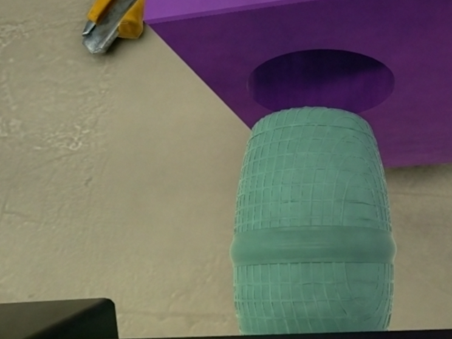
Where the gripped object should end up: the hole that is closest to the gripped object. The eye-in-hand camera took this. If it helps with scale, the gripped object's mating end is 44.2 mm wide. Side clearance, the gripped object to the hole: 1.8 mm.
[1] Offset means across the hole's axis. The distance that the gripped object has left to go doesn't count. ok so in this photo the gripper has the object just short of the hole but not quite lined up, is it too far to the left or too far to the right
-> too far to the left
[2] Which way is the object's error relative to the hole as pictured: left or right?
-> Left
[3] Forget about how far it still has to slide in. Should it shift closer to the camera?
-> No
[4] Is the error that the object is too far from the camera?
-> No
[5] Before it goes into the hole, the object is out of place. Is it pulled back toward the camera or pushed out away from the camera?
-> Pulled back
